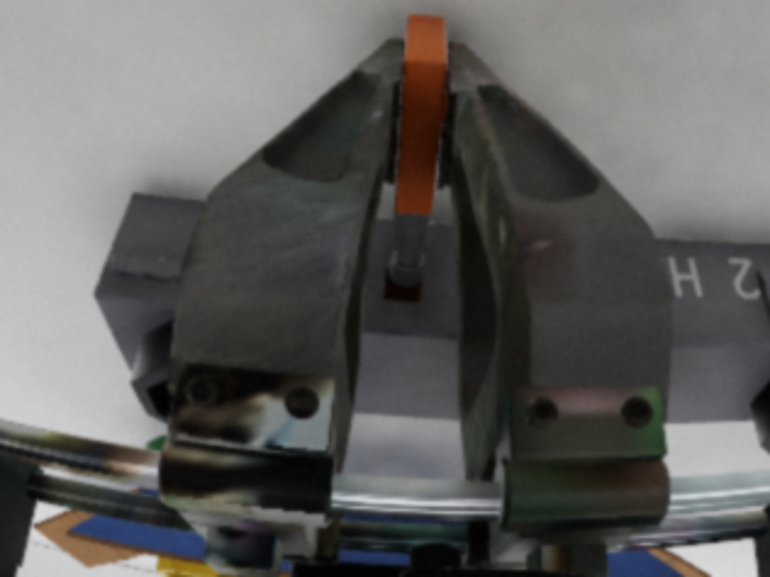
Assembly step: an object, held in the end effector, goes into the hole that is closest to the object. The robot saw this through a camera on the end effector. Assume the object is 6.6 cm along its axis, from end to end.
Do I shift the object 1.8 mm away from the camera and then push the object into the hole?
Not yet. That move goes the wrong way. Swing the object's rear end 8 degrees towards the camera, pivoting on its leading end. Move the object 1.8 mm towards the camera. Then guide it straight in.
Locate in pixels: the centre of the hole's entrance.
(403, 285)
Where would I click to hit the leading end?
(406, 276)
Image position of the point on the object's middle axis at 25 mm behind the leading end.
(412, 199)
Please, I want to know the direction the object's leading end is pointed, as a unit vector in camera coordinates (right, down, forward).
[-0.07, 0.83, 0.55]
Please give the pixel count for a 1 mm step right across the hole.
4.1
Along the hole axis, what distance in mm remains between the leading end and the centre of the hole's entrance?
1.4 mm
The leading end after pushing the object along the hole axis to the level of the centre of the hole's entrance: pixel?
(405, 280)
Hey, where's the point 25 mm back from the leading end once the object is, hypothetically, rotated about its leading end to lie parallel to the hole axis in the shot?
(414, 210)
